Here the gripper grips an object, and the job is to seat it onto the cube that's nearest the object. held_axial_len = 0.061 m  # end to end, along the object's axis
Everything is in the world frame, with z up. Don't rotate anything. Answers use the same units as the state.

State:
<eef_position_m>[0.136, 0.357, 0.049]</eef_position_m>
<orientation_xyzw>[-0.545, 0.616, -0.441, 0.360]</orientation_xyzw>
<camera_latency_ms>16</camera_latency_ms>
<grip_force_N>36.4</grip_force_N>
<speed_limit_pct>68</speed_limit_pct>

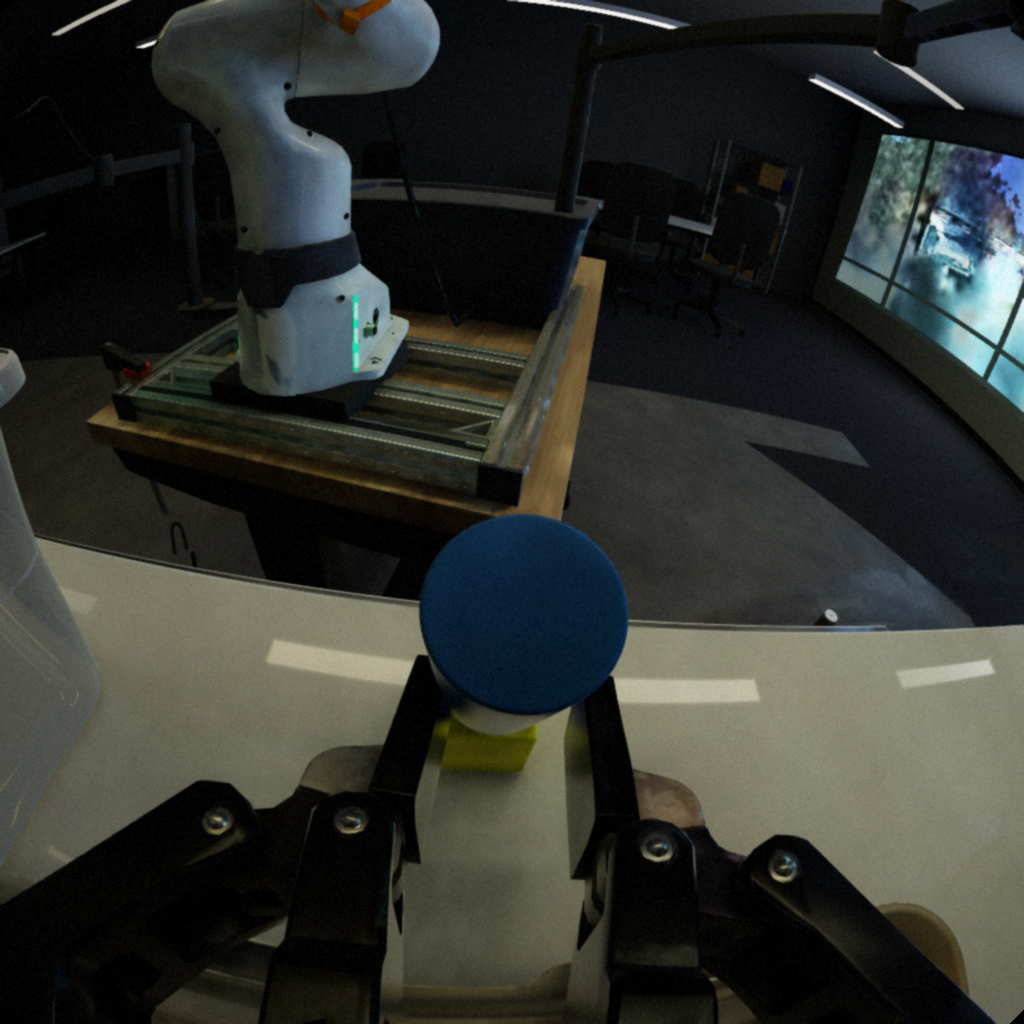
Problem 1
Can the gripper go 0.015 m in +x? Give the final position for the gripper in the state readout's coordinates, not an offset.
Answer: [0.151, 0.357, 0.049]
